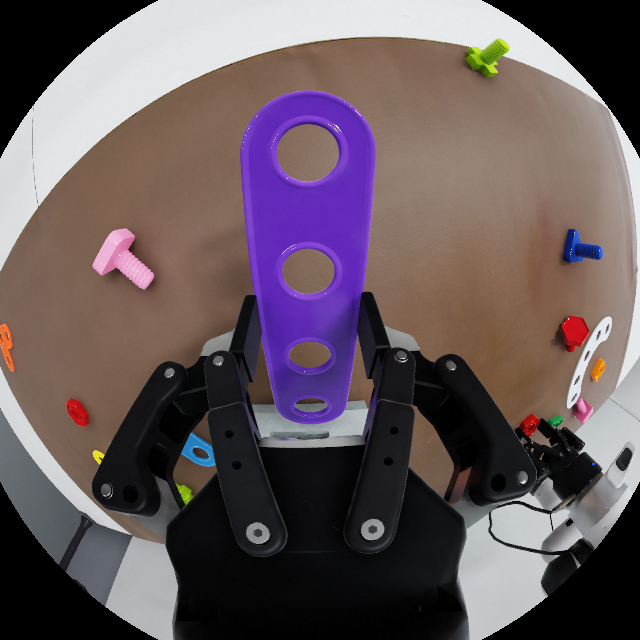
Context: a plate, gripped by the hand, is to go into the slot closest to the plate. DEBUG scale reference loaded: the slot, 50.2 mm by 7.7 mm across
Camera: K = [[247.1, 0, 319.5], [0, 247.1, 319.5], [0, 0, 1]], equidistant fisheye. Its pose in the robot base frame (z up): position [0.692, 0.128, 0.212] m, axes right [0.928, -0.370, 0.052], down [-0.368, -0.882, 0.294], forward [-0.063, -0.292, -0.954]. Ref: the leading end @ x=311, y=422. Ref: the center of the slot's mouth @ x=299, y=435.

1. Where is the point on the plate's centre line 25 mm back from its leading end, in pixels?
x=311, y=406
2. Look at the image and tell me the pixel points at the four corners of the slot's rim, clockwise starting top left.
x=269, y=431, x=329, y=430, x=329, y=438, x=269, y=439
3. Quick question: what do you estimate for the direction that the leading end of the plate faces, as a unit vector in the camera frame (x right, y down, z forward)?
[-0.02, 0.80, 0.60]
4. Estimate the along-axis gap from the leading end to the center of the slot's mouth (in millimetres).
11.3
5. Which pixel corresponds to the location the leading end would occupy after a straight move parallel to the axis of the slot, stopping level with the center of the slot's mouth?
x=311, y=428
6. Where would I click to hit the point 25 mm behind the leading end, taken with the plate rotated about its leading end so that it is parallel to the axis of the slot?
x=310, y=408
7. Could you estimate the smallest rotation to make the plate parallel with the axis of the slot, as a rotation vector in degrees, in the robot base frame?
[4, -2, 1]
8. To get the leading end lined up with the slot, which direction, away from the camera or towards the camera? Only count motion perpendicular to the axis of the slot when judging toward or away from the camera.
Towards
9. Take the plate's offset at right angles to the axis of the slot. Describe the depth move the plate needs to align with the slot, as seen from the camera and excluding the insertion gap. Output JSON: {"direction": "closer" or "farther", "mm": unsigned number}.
{"direction": "closer", "mm": 5.5}
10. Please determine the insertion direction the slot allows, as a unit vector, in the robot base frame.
[-0.31, -0.86, -0.41]
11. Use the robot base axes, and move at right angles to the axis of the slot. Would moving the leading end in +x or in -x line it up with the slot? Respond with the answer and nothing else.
-x
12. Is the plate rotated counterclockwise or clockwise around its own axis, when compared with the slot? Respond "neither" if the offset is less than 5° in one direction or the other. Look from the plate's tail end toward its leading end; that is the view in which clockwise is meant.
neither
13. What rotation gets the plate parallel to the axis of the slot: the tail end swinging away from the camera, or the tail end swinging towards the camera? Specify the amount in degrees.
4° towards
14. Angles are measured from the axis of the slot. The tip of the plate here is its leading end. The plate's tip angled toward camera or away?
toward
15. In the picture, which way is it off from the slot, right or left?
right
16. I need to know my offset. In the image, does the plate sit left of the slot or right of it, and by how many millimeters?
Right of it, 11.3 mm
